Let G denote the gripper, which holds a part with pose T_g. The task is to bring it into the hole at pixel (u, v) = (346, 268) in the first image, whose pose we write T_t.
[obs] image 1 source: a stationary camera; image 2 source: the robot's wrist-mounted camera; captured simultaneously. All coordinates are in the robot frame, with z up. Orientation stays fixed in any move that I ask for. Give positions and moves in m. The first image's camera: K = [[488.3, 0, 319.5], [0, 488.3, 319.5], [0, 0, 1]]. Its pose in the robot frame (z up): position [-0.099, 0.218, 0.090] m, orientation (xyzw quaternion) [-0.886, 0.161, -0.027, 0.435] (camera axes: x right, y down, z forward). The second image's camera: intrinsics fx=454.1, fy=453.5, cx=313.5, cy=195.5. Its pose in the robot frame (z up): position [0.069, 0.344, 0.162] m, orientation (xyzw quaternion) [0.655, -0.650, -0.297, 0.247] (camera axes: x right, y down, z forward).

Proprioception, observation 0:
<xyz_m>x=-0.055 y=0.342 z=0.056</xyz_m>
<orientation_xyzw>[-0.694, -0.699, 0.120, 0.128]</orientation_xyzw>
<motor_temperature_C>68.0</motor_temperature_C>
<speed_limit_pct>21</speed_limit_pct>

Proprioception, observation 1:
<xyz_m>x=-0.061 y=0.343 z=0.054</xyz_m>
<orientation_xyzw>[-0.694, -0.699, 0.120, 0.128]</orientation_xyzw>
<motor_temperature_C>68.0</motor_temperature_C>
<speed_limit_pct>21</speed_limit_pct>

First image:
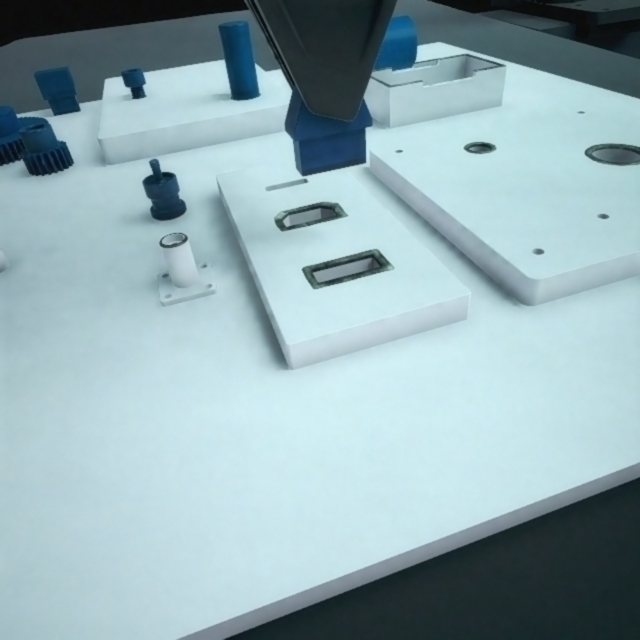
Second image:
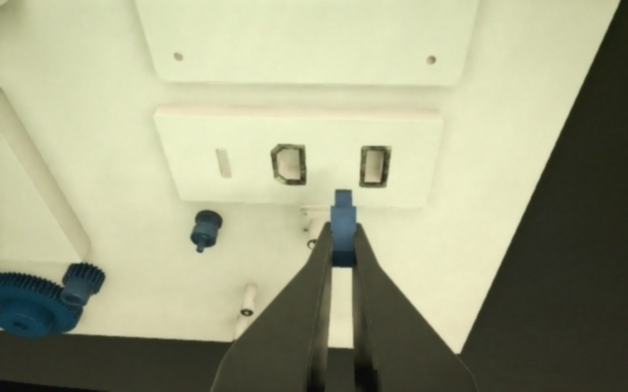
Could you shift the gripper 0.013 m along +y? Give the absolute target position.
x=-0.061 y=0.356 z=0.054
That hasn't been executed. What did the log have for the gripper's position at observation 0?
x=-0.055 y=0.342 z=0.056
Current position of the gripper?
x=-0.061 y=0.343 z=0.054
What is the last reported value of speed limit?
21%
